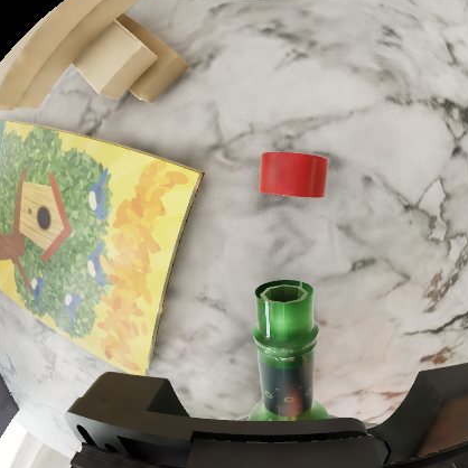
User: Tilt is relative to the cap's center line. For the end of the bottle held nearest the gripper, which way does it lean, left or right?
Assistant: right

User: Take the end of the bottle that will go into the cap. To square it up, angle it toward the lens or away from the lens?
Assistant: Toward the lens

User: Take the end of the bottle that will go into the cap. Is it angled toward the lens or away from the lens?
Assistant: Away from the lens
